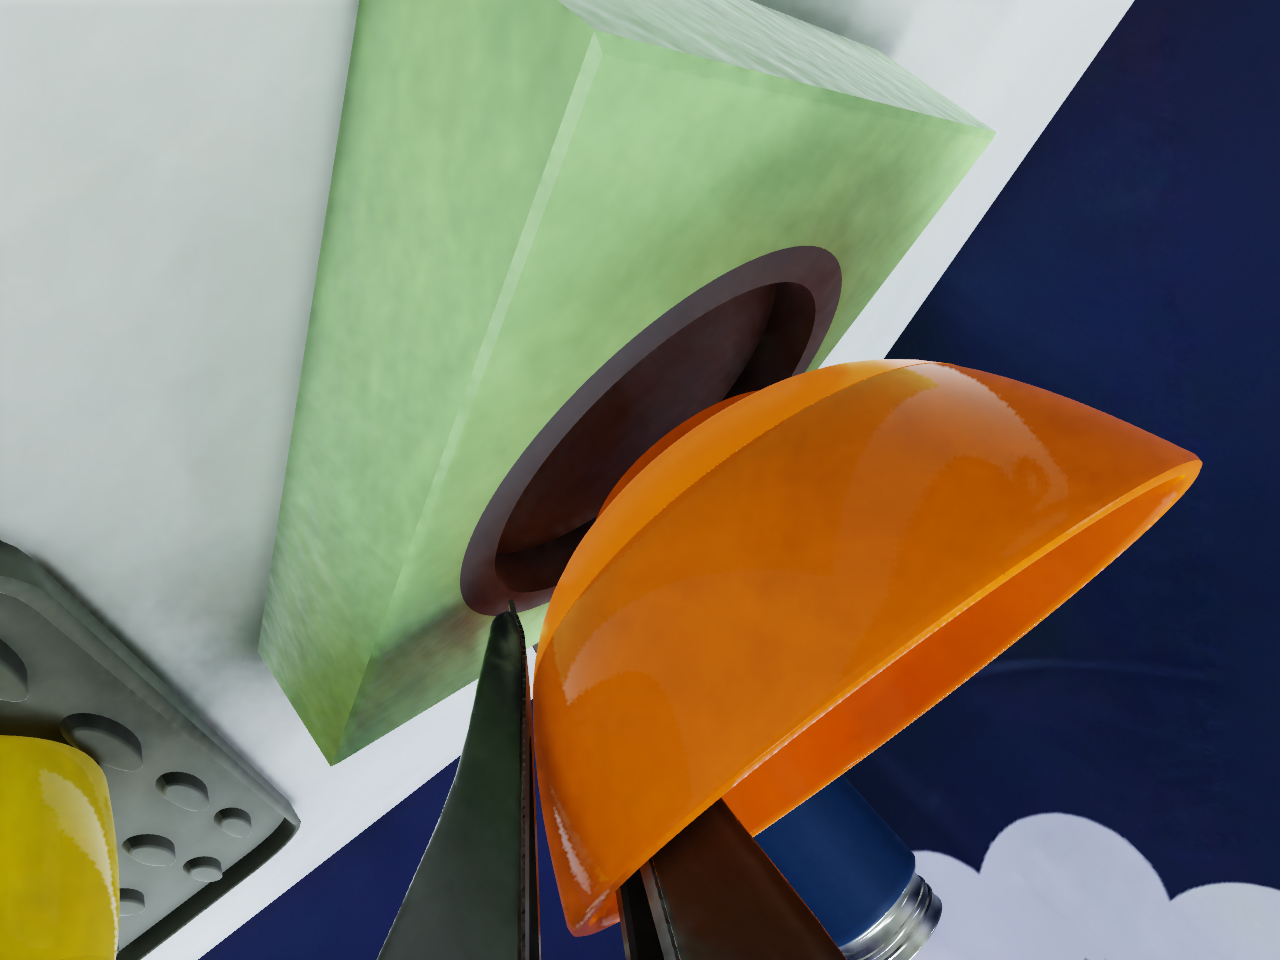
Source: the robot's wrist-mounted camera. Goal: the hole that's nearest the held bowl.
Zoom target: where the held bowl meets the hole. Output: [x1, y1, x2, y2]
[340, 160, 1060, 880]
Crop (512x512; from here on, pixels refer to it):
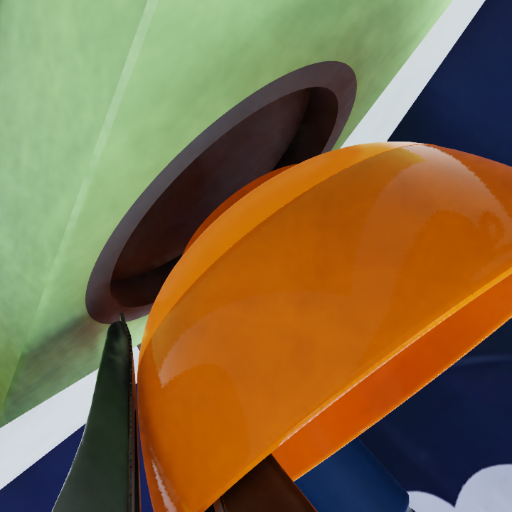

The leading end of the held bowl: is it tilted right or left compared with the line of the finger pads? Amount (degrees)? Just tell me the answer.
Left, 21 degrees

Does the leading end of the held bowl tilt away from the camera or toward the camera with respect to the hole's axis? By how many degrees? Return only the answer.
Away, 12 degrees

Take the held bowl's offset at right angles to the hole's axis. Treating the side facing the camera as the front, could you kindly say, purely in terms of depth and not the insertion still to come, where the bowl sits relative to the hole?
Behind it

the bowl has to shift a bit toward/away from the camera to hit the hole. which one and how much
toward, 4.1 mm

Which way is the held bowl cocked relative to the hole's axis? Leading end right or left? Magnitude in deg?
Right, 5 degrees

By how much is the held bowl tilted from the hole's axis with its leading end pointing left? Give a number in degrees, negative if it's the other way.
-5

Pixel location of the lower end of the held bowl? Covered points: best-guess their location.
(258, 233)

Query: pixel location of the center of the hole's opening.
(231, 208)

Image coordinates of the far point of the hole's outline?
(255, 233)

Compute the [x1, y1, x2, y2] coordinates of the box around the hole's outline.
[110, 87, 337, 306]

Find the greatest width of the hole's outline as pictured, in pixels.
302 px

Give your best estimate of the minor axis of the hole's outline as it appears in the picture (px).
95 px

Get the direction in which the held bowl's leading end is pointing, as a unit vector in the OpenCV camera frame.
[-0.52, -0.70, 0.49]

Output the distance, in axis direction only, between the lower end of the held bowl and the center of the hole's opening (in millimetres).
9.8 mm

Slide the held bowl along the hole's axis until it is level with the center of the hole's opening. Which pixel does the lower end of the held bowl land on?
(235, 210)

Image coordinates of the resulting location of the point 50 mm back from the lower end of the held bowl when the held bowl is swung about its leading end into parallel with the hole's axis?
(389, 370)

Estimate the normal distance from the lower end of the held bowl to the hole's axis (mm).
4.1 mm
